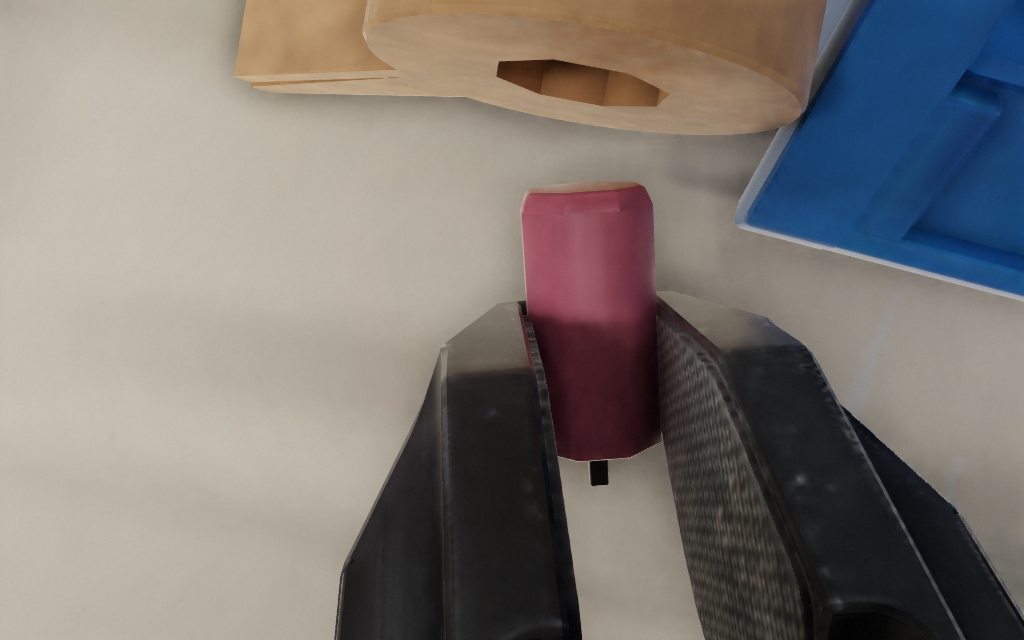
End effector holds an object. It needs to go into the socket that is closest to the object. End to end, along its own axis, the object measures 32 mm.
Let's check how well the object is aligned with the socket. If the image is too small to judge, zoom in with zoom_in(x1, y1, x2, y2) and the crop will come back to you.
zoom_in(370, 0, 970, 600)
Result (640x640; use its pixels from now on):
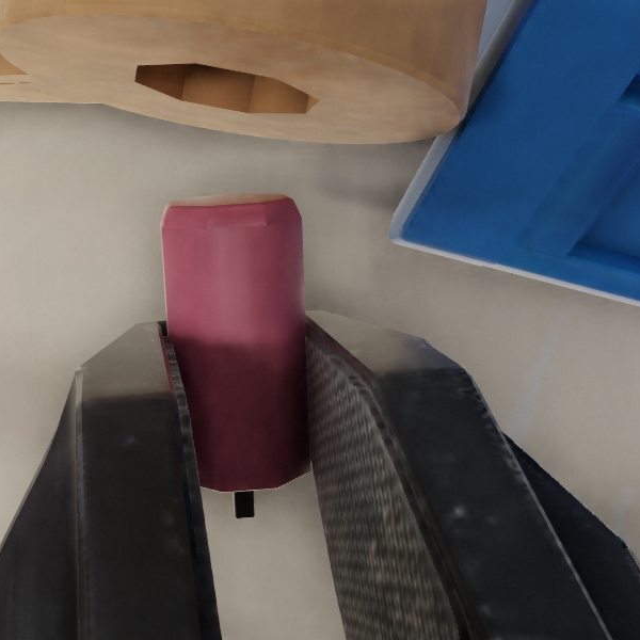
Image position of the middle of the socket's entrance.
[224, 90]
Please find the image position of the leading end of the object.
[228, 199]
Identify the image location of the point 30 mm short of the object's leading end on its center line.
[243, 497]
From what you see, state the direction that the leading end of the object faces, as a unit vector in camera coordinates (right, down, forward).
[-0.07, -0.97, -0.21]
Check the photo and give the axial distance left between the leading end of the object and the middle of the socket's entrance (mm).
8.5 mm
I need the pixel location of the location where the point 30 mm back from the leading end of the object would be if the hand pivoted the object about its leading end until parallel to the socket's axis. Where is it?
[172, 508]
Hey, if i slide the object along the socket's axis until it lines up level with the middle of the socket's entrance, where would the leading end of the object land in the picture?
[244, 109]
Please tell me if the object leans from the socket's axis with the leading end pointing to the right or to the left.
left
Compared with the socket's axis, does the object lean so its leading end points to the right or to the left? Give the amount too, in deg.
left, 13°
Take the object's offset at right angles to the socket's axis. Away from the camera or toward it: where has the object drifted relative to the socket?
Away from it
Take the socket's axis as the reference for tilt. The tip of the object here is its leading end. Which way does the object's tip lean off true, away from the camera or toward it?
Toward
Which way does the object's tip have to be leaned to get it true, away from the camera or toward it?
Away
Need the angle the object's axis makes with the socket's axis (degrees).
17°
